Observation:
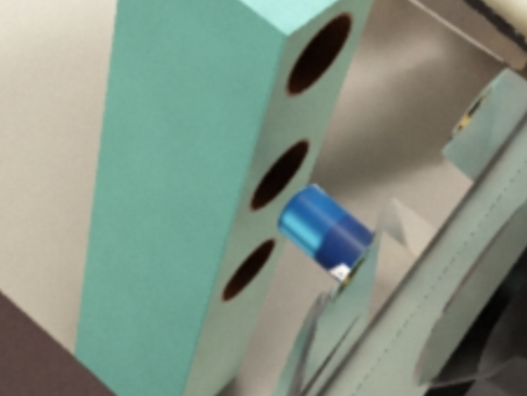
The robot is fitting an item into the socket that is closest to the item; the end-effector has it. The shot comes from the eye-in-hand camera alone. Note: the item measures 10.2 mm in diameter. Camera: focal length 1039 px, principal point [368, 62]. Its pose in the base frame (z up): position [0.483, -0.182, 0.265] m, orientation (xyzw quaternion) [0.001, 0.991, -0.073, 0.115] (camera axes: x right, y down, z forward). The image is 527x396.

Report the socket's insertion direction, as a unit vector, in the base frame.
[0.80, -0.60, 0.00]
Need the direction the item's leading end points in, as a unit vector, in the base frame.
[0.80, -0.60, -0.08]
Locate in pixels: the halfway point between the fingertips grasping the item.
[401, 296]
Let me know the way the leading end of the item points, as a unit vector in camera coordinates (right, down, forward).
[-0.75, -0.56, 0.35]
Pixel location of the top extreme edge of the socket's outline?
[307, 141]
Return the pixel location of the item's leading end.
[295, 205]
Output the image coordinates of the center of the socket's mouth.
[280, 175]
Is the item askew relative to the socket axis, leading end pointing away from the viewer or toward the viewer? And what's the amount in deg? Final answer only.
Away, 5°
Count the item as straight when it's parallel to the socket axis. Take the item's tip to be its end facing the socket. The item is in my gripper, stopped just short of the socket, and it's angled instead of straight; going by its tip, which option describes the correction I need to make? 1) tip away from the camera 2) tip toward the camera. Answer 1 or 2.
2
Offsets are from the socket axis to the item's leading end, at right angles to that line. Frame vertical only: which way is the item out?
Toward the bottom
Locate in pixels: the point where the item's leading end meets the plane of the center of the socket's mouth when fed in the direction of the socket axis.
[263, 179]
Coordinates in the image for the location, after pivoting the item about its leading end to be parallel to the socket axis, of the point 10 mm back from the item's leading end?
[338, 240]
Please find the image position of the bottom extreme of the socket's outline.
[252, 209]
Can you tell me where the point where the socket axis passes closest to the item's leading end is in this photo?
[311, 200]
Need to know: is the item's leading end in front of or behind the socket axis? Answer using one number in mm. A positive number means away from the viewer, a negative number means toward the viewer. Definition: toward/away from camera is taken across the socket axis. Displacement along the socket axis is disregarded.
-7
